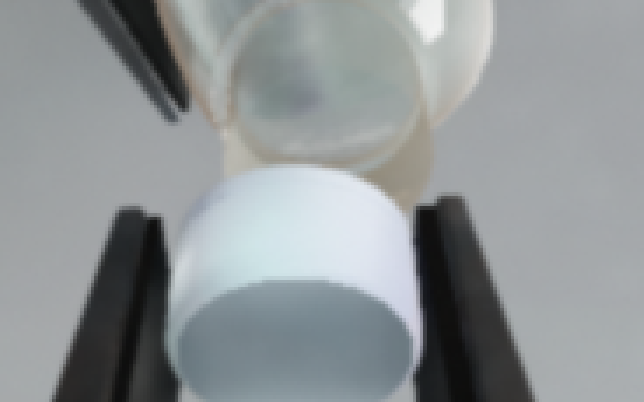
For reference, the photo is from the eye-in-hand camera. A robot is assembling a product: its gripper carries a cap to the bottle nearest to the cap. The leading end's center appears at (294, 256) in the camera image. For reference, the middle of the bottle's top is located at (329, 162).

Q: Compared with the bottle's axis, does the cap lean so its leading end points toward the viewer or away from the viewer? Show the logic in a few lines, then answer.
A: If it were straight, the cap would be seen about 39° from end-on
It's seen about 46° from end-on
Its rear end leans 46 - 39 = 7° away from the viewer, so its leading end points toward the viewer
Answer: Toward
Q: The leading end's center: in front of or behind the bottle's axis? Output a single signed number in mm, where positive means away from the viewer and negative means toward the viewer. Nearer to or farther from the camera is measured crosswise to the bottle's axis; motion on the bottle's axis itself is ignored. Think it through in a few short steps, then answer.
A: Leading end at (294, 256), bottle at (329, 162)
Gap along the axis ≈ 9.4 mm
Pushed straight on, it lands at (294, 219)
Its miss has a component of 55.8 px away from the viewer
Scale that way ≈ 5.13 px/mm
Offset = 55.8 / 5.13 = 10.9 mm
Answer: 10.9
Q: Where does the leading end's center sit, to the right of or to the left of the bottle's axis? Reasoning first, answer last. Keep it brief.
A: Leading end at (294, 256), bottle at (329, 162)
Gap along the axis ≈ 9.4 mm
Pushed straight on, it lands at (294, 219)
Its miss has a component of 37.2 px to the left
Scale that way ≈ 6.23 px/mm
Offset = 37.2 / 6.23 = 6.0 mm
Answer: Left
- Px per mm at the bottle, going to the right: 6.4
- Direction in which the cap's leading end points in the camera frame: [-0.02, -0.78, 0.63]
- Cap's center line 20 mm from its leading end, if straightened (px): (295, 344)
